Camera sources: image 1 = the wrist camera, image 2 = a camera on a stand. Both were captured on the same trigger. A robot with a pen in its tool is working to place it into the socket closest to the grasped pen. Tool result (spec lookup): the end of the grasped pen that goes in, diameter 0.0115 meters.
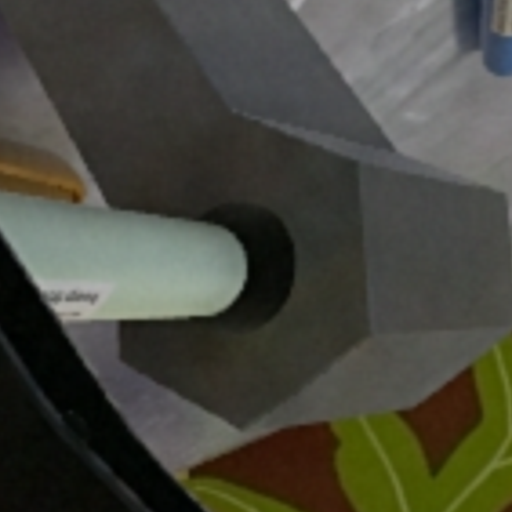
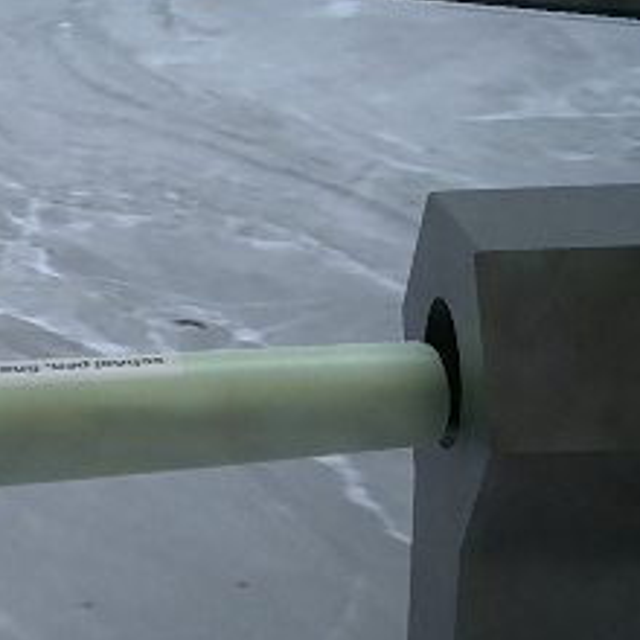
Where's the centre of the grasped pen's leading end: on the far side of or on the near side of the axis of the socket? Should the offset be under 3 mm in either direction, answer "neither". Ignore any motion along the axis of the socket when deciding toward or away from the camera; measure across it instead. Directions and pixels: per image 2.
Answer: neither
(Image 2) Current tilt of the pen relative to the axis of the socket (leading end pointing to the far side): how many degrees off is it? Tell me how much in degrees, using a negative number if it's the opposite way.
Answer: 2
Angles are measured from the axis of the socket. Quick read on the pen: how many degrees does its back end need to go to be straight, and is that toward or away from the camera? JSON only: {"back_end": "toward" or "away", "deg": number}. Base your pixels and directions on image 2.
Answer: {"back_end": "away", "deg": 2}
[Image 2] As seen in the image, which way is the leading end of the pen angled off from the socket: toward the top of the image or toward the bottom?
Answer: top
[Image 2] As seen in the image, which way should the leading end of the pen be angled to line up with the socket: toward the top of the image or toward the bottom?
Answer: bottom
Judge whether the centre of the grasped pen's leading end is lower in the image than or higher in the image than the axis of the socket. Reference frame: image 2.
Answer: Lower
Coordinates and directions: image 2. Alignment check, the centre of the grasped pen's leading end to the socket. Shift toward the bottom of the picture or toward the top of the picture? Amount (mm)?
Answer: Up, 1.7 mm
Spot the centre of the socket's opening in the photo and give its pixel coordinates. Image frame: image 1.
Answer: [234, 268]
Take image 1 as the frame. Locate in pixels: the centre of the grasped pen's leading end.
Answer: [214, 270]
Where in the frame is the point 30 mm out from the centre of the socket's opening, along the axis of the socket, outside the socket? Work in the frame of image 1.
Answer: [67, 252]
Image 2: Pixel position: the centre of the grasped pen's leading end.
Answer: [440, 392]
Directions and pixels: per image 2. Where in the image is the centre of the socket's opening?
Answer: [442, 373]
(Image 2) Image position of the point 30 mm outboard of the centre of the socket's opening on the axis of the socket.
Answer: [121, 384]
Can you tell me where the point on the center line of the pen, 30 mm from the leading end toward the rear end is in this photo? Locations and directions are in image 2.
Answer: [119, 415]
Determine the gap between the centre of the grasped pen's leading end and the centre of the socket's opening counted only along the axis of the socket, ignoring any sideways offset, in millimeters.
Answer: 0.5 mm
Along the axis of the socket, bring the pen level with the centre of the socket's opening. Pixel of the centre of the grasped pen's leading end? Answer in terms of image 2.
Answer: [446, 391]
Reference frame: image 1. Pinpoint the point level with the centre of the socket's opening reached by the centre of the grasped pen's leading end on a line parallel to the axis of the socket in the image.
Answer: [217, 270]
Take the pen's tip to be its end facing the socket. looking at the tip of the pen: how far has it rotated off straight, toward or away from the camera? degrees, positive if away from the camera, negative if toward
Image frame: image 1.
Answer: -3°
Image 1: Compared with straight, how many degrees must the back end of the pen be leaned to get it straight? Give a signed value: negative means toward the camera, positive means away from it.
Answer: -3°
